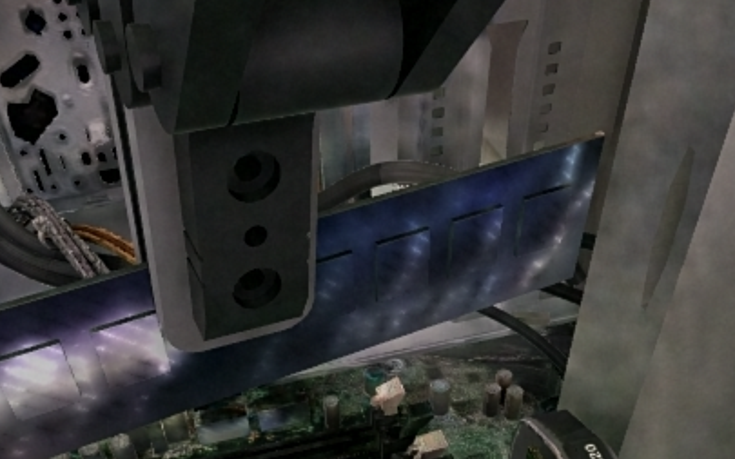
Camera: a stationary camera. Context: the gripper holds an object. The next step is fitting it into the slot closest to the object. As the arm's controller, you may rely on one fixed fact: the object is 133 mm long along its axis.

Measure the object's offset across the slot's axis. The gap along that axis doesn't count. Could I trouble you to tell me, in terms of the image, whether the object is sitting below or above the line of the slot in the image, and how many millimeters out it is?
Above, 6.7 mm
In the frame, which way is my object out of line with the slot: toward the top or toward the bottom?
top
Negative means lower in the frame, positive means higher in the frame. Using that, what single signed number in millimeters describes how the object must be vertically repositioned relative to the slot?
-6.7 mm
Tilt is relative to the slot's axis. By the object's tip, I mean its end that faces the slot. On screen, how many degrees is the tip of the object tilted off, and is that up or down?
6°, up
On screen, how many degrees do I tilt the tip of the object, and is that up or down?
6°, down
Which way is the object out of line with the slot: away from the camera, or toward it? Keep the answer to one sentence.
It is out of line away from the camera.
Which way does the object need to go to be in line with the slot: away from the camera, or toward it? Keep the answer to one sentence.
It needs to go toward the camera.
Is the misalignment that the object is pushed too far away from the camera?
Yes
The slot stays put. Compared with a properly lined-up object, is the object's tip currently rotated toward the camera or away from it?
The tip is rotated 9° away from the camera.
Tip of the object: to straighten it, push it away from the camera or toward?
Toward
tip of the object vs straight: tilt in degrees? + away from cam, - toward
+9°
